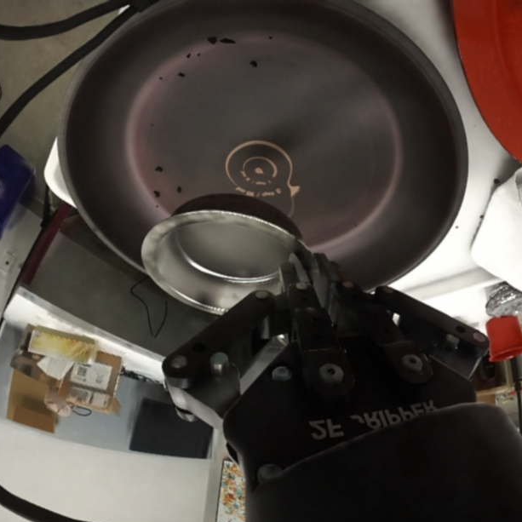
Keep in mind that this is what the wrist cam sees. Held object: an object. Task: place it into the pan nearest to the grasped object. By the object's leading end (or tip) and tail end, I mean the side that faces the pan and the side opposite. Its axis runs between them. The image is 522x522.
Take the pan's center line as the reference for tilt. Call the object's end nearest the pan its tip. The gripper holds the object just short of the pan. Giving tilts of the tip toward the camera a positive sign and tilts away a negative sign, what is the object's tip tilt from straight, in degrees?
-3°
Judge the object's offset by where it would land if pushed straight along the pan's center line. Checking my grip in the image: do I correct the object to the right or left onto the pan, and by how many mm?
Right, 7 mm
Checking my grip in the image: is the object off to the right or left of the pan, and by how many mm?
Left, 7 mm
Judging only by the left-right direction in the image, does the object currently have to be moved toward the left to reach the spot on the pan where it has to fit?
No
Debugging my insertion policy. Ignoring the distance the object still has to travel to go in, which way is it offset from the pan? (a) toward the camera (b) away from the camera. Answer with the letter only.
a
